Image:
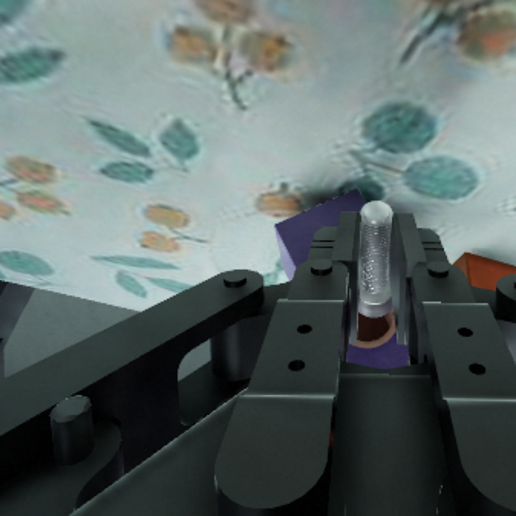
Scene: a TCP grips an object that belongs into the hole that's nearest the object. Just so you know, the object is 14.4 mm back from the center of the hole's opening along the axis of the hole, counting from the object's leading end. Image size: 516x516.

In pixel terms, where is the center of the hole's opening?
(366, 314)
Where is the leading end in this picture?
(373, 297)
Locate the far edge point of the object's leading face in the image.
(374, 277)
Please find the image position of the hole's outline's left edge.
(340, 312)
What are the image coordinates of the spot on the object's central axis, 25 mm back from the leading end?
(375, 258)
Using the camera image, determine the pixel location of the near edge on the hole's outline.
(364, 341)
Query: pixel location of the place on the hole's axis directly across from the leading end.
(367, 298)
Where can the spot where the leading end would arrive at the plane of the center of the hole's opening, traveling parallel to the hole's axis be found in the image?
(372, 313)
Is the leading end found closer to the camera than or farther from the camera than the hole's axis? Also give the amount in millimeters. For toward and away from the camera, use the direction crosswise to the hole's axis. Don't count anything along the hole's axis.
0.5 mm farther
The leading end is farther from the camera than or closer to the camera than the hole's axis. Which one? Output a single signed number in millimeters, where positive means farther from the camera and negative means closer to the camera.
0.5
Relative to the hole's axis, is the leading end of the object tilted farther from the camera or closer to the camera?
closer
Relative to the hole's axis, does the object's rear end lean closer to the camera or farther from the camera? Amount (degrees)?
4° farther
